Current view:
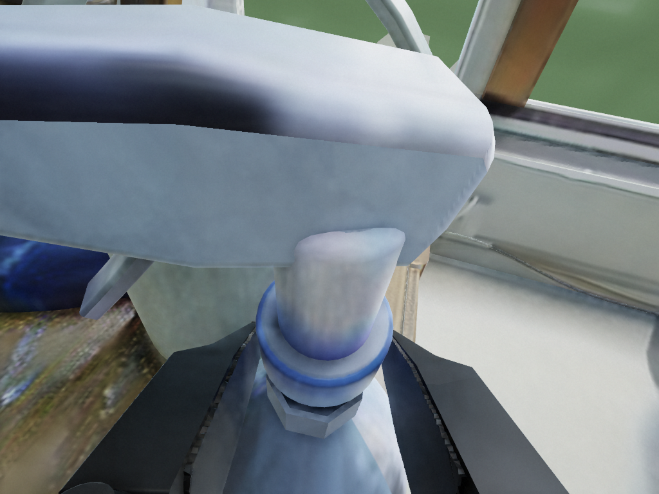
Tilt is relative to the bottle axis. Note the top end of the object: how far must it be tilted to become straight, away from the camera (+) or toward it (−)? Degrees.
6°

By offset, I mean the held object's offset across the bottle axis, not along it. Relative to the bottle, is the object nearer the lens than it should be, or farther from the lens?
Farther
